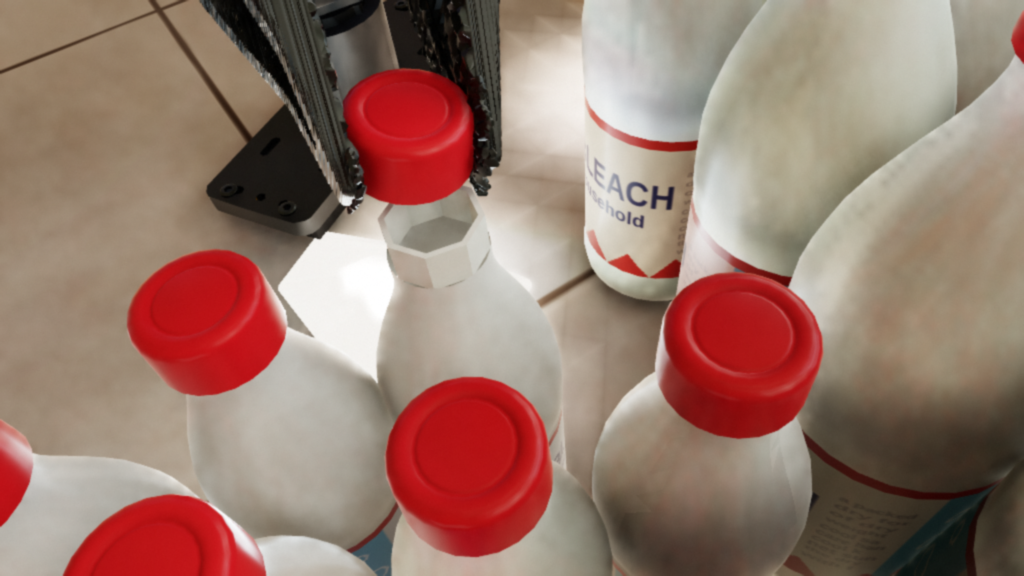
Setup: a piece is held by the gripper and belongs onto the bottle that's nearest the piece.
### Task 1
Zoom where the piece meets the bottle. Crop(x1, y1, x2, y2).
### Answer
crop(280, 60, 530, 310)
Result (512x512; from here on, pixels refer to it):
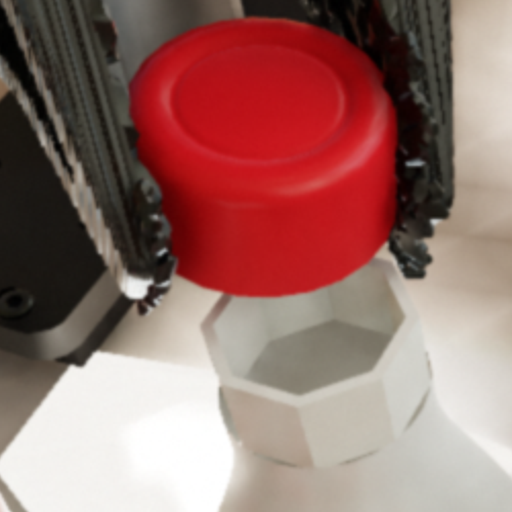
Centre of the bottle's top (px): x=308, y=321
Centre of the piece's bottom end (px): x=265, y=199
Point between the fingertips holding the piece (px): x=293, y=266
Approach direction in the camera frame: [0.09, 0.61, 0.79]
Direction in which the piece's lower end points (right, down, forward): [-0.08, 0.59, 0.81]
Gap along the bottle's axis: 6 mm
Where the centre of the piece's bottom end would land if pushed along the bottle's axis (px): x=274, y=236
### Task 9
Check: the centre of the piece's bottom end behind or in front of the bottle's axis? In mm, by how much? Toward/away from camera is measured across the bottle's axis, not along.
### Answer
Behind, 14 mm
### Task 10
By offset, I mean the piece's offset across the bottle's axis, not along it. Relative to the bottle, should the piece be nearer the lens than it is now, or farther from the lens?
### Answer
Nearer
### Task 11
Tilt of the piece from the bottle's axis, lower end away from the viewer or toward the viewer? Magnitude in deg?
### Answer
Away, 4°
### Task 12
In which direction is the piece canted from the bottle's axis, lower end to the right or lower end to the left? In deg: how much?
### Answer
Left, 9°
